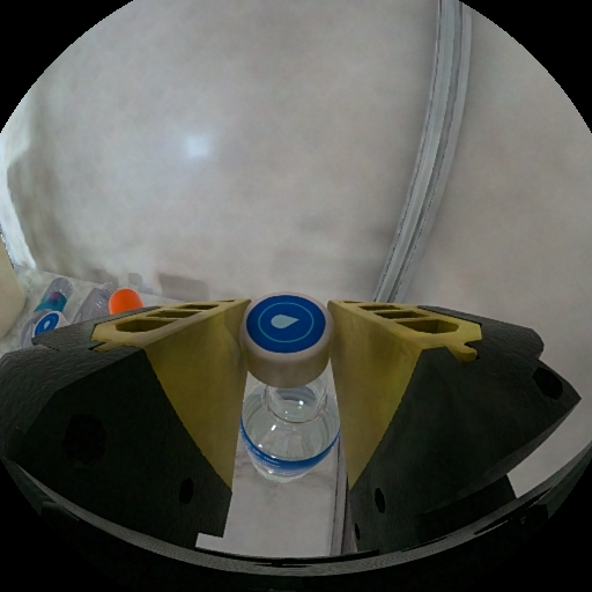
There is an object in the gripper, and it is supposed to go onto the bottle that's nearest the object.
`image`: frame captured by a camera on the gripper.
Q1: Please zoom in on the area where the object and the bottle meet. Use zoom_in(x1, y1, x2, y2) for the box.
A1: zoom_in(220, 290, 370, 440)
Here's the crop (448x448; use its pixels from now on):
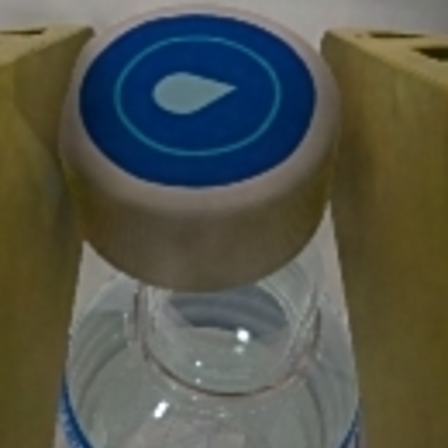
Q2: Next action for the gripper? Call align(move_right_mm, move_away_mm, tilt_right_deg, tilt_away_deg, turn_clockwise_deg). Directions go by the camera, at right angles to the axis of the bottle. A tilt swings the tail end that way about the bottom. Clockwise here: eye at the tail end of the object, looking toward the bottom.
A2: align(7.0, 1.9, 4, 1, 0)
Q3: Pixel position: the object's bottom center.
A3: [198, 178]
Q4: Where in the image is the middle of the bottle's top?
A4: [238, 268]
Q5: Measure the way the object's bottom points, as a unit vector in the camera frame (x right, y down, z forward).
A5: [-0.02, 0.76, 0.65]
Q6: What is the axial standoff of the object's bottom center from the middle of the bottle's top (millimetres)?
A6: 22.7 mm
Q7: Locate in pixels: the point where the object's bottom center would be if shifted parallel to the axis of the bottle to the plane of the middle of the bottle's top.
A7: [188, 272]
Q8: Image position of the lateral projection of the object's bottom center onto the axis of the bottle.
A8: [258, 175]
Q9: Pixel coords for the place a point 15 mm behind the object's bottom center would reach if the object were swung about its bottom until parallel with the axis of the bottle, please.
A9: [207, 91]
